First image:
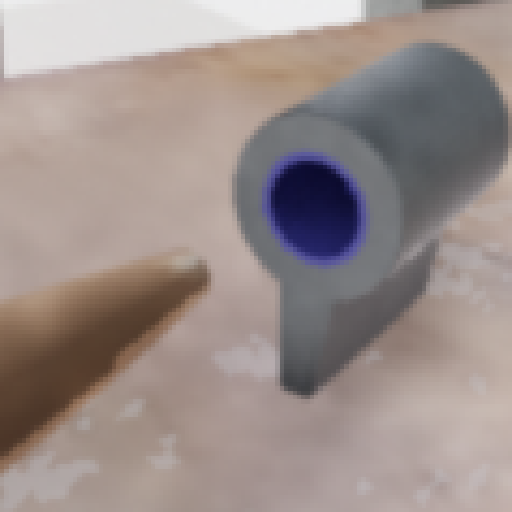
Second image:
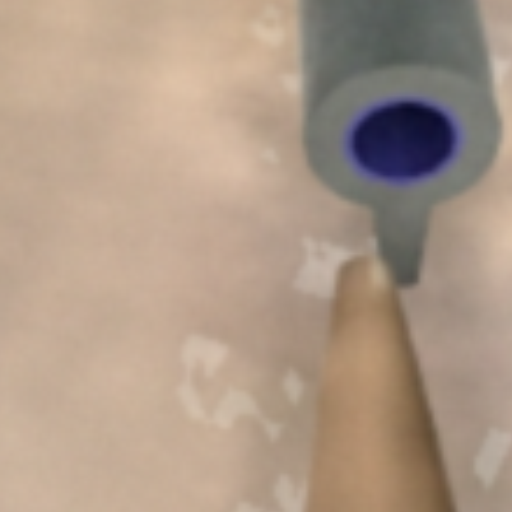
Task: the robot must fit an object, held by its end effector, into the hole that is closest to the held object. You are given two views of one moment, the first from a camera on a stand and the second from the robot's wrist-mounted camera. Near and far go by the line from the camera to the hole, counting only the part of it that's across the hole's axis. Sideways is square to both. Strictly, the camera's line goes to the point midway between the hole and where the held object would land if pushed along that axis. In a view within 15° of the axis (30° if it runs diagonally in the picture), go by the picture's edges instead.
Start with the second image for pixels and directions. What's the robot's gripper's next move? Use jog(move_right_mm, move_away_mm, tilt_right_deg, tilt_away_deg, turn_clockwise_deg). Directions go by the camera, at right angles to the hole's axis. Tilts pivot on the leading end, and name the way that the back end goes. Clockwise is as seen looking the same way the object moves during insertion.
jog(6.0, -2.7, 1, 2, 0)
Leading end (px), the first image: [193, 271]
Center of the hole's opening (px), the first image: [314, 209]
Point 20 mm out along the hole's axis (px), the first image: [223, 271]
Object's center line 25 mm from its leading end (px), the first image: [46, 354]
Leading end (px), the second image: [364, 267]
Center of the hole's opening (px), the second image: [403, 141]
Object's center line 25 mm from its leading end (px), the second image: [374, 442]
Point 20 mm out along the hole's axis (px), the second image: [417, 264]
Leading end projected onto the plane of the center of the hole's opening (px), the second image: [355, 162]
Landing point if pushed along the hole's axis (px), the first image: [272, 219]
